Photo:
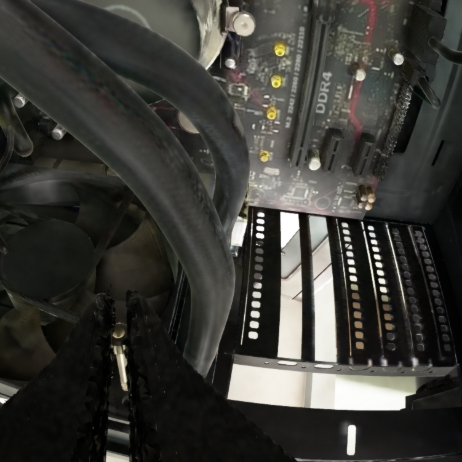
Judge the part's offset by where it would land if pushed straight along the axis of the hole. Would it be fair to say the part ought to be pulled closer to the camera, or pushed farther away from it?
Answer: pulled
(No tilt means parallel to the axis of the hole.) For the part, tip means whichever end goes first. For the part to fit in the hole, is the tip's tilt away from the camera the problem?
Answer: No
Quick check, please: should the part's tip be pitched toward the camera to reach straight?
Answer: No
